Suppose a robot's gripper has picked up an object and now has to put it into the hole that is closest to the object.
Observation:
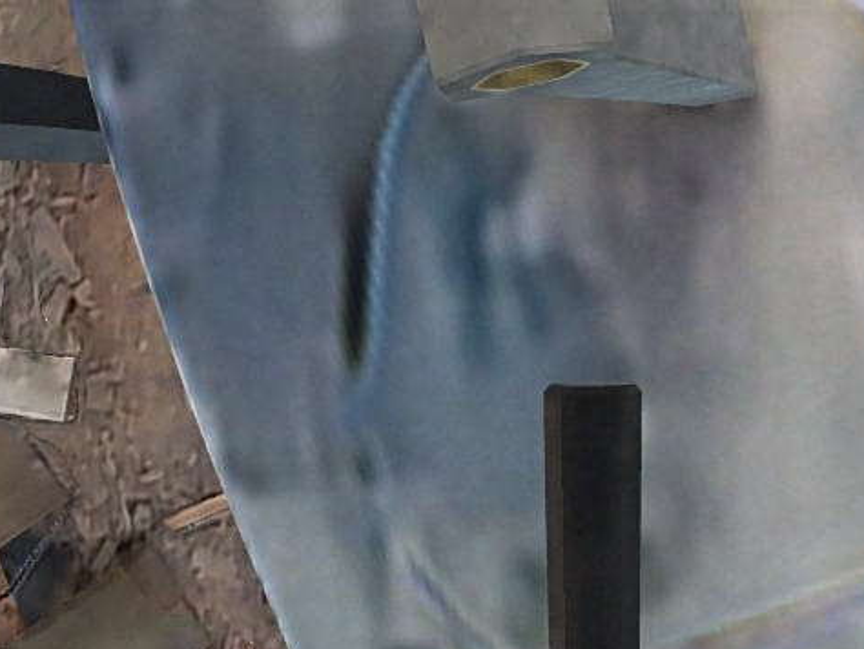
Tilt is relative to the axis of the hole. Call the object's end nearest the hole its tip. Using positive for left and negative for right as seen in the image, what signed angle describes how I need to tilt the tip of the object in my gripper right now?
11°
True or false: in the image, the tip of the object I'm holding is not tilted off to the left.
True
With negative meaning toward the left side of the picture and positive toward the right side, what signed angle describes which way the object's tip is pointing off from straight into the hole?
+11°
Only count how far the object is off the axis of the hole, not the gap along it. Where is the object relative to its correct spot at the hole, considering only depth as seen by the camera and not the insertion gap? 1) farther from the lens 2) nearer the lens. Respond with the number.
2
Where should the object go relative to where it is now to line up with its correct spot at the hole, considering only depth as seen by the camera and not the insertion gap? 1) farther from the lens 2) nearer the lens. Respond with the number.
1
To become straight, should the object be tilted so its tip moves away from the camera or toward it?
It should be tilted so its tip moves toward the camera.
